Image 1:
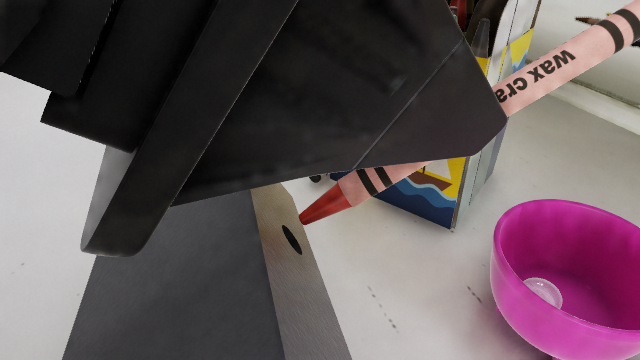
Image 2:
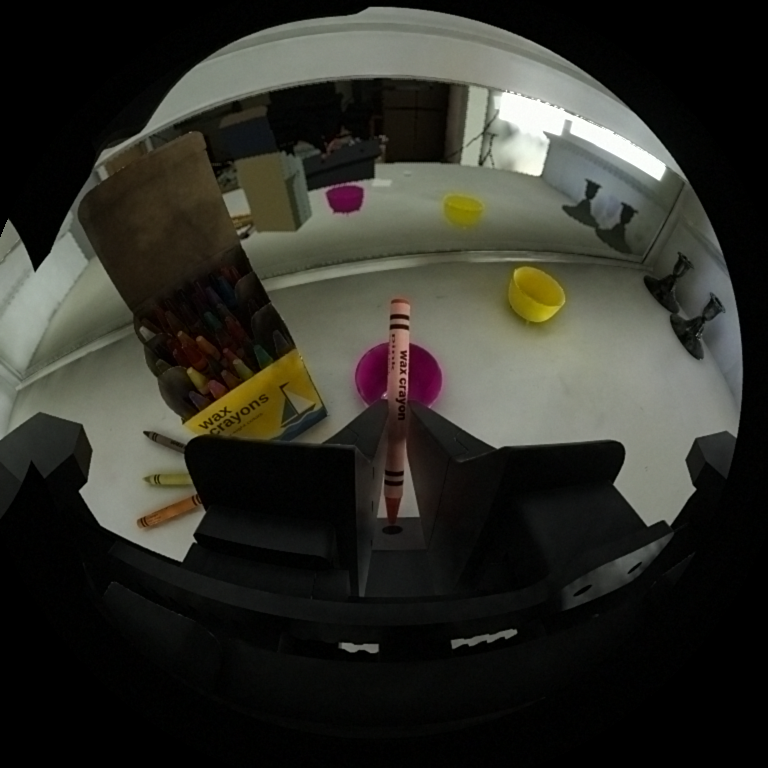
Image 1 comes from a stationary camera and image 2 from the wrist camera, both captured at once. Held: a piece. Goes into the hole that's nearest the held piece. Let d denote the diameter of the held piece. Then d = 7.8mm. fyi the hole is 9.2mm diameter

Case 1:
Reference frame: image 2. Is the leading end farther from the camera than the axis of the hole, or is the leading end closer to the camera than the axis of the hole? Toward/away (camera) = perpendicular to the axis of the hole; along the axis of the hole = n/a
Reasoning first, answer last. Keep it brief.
Image 2: leading end at [391, 523], hole at [392, 529]
Image 1: leading end at [301, 220], hole at [292, 239]
Let g be the gap along the axis, d the offset away from image 2's camera, and s the offset to the right in image 2
s ≈ -0.1 mm
In image 2 it looks 2.9 mm out along the axis: 0.89 g + 0.45 d = 2.9
In image 1 it looks -2.8 mm across the axis (down is positive): 0.72 d + 0.7 s = -2.8
Solving: g = 5.2 mm, d = -3.8 mm
Final answer: Closer

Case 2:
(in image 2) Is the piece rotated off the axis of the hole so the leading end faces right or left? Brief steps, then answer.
Leading end at [391, 523]
50 mm back along its center line: [396, 405]
If it were straight, that would be at [385, 405]
The difference has a component of 11.9 px right
At about 2.55 px/mm, that's 11.9 / 2.55 = 4.7 mm
Its rear end leans asin(4.7 / 50) = 5° that way, so its leading end points left
Final answer: Left

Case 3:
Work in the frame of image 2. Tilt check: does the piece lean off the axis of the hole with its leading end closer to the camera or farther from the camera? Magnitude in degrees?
Farther, 1°
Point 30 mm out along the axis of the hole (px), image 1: [389, 175]
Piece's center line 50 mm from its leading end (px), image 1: [480, 113]
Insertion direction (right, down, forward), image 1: [-0.83, 0.56, 0.08]
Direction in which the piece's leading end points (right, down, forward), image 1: [-0.84, 0.52, 0.16]
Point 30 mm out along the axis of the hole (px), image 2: [388, 465]
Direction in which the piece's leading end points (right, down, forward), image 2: [-0.04, 1.00, -0.03]
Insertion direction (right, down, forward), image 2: [0.06, 1.00, -0.04]
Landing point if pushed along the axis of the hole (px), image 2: [392, 533]
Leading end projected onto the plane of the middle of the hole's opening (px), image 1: [284, 231]

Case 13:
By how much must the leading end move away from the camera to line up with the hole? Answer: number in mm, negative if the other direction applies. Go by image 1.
2.6
